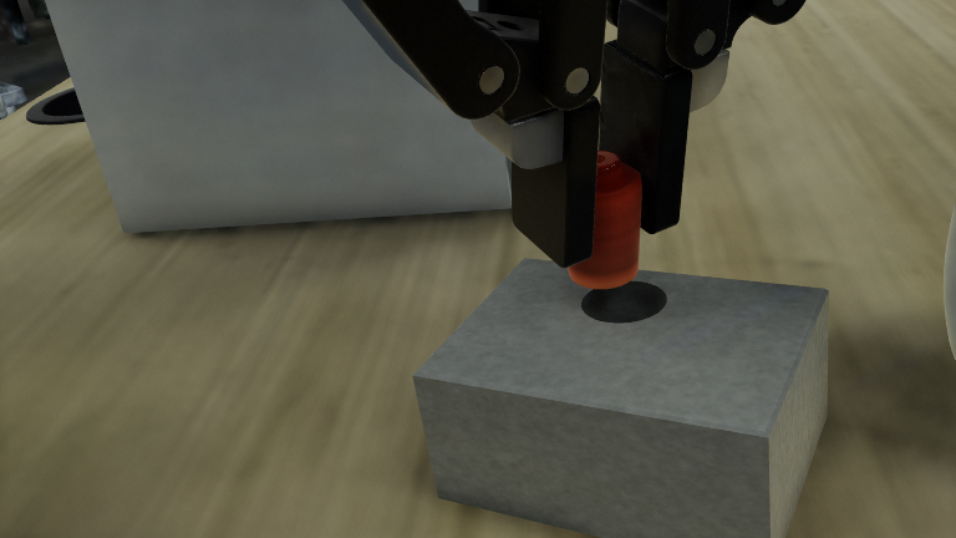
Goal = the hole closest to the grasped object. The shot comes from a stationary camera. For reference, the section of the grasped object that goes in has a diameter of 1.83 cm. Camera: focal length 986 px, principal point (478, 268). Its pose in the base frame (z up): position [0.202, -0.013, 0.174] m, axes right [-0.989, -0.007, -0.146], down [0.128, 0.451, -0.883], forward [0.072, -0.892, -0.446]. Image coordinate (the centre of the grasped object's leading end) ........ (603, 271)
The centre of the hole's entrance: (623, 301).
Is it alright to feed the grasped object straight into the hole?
Not yet. Tilt the grasped object's upper end 4 deg away from the camera, pivoting on its leading end. Shift the grasped object 4 mm right and 4 mm toward the camera. Then guide it straight in.

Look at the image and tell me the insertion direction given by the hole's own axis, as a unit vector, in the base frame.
[0.00, 0.00, -1.00]

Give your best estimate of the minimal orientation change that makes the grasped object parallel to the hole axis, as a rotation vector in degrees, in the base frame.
[4, 1, 0]

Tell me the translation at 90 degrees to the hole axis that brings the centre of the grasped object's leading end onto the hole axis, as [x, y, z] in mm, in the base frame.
[-3.5, 4.7, 0.0]

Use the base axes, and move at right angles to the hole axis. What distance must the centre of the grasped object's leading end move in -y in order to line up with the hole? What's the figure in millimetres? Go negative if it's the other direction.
-5
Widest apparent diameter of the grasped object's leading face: 70 px
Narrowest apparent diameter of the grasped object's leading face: 36 px
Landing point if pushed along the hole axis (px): (605, 293)
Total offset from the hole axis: 6 mm
